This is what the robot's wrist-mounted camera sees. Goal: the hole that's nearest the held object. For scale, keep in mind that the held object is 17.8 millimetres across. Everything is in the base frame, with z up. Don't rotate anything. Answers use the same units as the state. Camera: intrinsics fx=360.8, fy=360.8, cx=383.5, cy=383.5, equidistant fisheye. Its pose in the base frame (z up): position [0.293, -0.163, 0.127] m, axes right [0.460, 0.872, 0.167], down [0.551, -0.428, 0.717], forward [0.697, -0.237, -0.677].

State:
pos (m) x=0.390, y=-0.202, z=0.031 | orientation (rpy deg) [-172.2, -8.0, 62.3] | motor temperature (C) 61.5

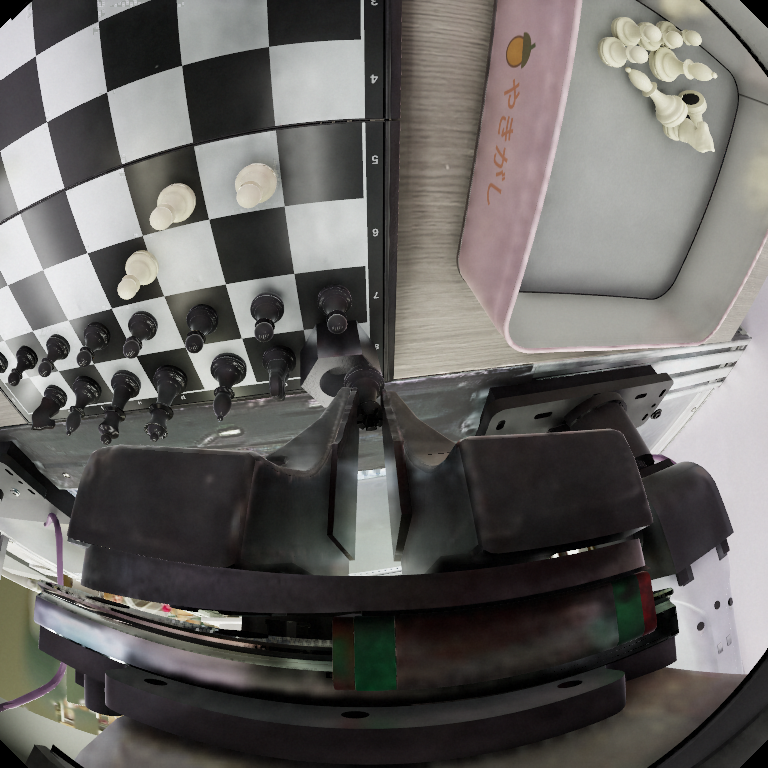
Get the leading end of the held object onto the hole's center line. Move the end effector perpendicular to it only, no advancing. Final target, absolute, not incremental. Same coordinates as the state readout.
x=0.392, y=-0.214, z=0.031
